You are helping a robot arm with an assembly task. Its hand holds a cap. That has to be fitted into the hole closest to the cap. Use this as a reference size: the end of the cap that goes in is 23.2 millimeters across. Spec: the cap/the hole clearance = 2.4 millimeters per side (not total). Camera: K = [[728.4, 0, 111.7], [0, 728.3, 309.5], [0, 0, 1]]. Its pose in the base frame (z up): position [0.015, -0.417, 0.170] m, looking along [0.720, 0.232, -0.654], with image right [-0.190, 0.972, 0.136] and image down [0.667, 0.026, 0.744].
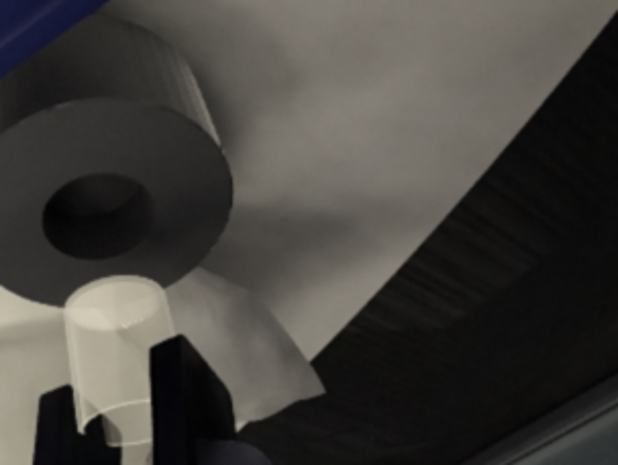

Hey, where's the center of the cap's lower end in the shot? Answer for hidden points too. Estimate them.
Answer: [114, 301]
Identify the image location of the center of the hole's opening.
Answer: [99, 219]
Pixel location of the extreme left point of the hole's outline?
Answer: [42, 229]
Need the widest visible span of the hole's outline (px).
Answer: 114
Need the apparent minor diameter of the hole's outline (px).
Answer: 86
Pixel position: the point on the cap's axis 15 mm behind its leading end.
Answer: [125, 362]
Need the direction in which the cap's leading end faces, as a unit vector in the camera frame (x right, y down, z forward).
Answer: [-0.15, -0.85, 0.50]
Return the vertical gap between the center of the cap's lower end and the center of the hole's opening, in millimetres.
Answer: 27
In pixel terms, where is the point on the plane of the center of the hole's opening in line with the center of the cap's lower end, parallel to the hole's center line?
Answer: [99, 219]
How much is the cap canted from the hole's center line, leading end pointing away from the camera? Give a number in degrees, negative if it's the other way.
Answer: -11
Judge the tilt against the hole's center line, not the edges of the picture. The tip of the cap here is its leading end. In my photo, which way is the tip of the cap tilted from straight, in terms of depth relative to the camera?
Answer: Toward the camera
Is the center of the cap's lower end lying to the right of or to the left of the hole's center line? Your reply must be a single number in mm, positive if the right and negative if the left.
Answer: 0
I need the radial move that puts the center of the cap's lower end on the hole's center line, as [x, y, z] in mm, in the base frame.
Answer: [-0.3, 0.0, 0.0]
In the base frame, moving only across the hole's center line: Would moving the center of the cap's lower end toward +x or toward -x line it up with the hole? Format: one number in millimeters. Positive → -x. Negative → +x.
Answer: 0
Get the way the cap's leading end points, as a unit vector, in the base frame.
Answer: [-0.18, -0.05, -0.98]
